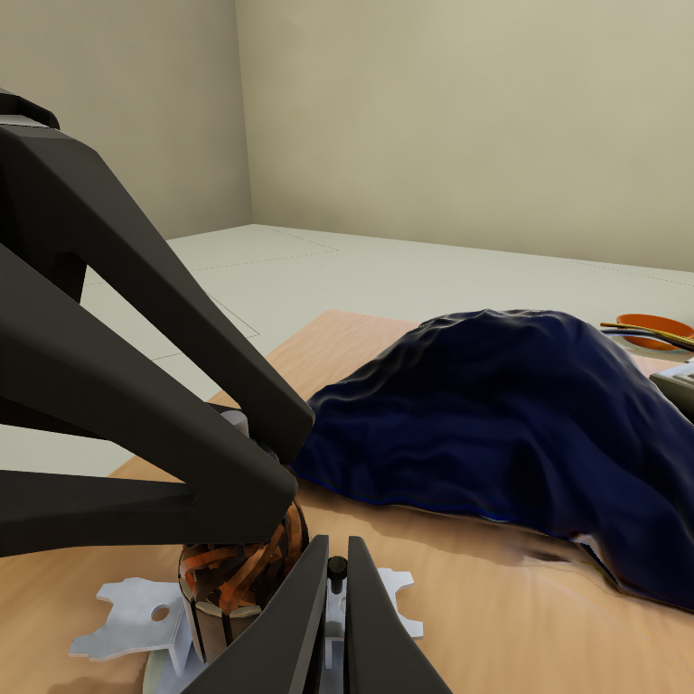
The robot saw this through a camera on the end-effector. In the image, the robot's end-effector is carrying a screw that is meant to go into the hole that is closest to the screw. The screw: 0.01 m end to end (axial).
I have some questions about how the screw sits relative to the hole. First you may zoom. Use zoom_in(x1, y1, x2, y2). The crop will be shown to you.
zoom_in(270, 540, 400, 670)
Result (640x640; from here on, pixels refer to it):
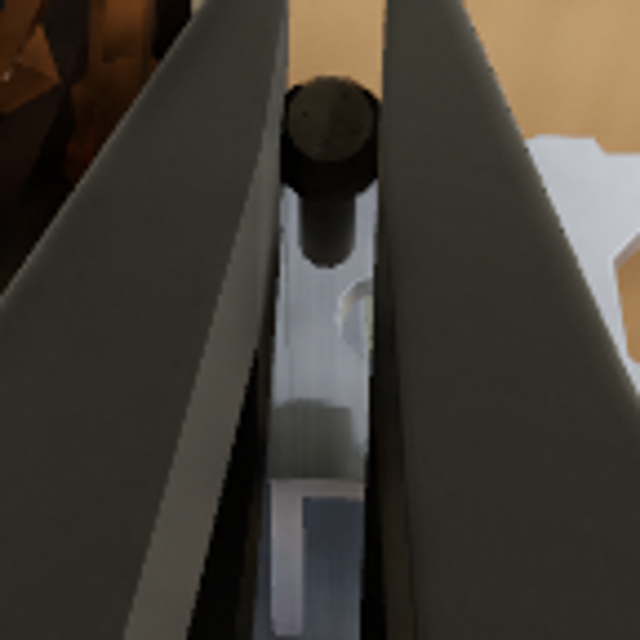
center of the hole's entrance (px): [380, 317]
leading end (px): [327, 245]
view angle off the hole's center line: 33.4 degrees
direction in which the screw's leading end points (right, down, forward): [-0.02, 0.87, 0.50]
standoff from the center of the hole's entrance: 8 mm
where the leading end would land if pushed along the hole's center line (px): [327, 348]
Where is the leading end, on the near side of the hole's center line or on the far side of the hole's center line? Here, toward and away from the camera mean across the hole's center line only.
near side
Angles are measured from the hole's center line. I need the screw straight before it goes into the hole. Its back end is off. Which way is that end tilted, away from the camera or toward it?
Toward the camera.
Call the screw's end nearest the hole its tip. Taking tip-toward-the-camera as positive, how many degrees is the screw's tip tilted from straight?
-5.0 degrees
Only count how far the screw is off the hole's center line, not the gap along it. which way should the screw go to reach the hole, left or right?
right
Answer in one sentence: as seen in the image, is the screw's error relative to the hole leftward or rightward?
Its error is leftward.
